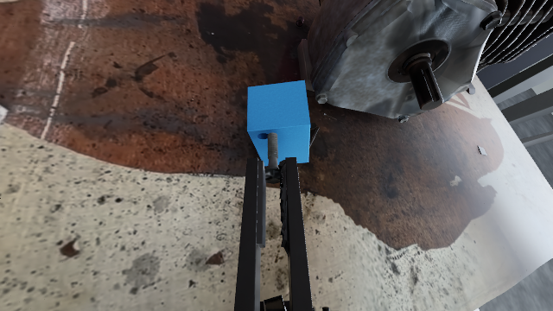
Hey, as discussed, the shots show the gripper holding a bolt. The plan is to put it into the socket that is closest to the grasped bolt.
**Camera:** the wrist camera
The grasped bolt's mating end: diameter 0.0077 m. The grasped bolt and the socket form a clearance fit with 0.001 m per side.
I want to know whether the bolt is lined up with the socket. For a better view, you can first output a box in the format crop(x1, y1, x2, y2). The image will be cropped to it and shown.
crop(220, 100, 320, 200)
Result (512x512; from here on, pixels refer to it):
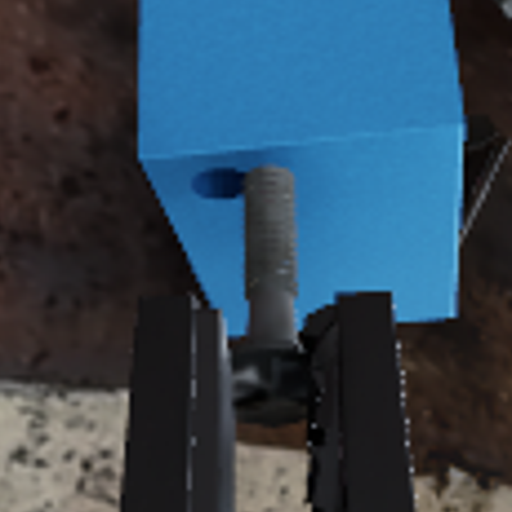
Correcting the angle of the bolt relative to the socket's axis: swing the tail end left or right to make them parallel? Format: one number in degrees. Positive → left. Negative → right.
-1
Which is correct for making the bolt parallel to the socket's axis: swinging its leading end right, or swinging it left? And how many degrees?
Left, 1°
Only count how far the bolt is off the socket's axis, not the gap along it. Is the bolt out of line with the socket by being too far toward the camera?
Yes
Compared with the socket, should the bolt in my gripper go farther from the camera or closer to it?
It should go farther from the camera.
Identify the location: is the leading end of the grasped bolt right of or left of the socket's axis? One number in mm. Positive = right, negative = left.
7
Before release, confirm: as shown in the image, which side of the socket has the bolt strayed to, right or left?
Right
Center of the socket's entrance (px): (221, 184)
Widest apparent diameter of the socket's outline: 64 px
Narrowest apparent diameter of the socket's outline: 31 px
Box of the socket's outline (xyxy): [189, 168, 253, 199]
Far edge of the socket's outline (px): (222, 199)
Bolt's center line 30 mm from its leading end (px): (272, 364)
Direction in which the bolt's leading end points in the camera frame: [-0.02, -0.88, 0.47]
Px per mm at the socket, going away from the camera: 3.2
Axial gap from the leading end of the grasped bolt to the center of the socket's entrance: 2 mm
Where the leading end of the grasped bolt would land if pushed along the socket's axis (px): (268, 169)
